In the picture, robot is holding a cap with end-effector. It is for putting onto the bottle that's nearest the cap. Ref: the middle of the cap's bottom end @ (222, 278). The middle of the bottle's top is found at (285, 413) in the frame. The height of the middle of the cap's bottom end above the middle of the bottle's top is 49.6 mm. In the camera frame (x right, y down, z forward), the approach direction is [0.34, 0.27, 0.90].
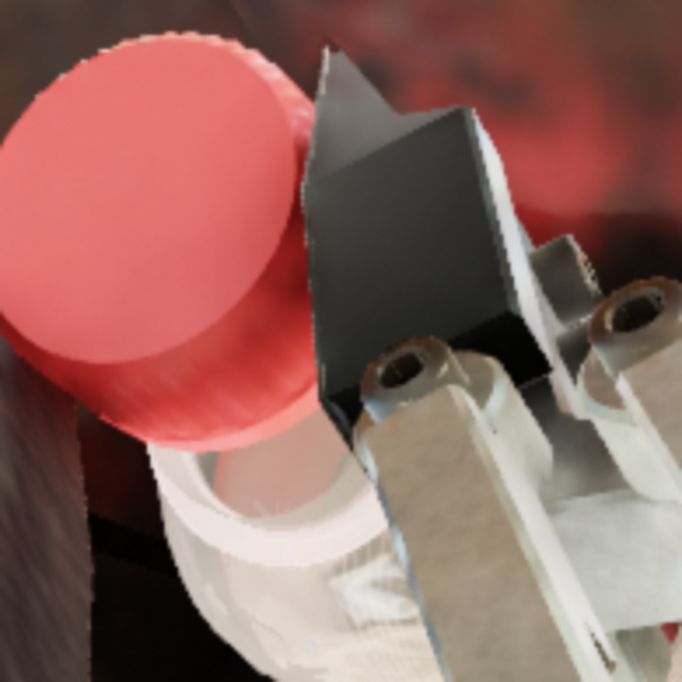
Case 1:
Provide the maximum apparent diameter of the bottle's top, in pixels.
301 px
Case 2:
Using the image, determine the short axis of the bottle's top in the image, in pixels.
282 px
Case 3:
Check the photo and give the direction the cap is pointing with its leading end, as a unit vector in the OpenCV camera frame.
[0.42, 0.39, 0.82]
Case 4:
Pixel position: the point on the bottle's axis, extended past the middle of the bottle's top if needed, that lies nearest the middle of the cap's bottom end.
(119, 310)
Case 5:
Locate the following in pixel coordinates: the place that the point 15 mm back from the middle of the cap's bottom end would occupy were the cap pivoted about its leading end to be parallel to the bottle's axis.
(161, 231)
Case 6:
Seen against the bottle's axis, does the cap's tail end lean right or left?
left
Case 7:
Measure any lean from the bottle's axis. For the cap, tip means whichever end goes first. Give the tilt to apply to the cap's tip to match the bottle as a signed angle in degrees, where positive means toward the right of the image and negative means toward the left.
-5°
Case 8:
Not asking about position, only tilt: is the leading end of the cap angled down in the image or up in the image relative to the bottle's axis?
down
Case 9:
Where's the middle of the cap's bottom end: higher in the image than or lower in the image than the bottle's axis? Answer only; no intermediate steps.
higher
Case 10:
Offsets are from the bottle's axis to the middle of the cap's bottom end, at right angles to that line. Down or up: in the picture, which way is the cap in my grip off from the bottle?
up
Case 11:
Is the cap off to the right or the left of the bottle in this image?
The right
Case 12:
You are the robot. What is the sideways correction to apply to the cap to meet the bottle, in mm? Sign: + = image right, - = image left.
-9.3 mm
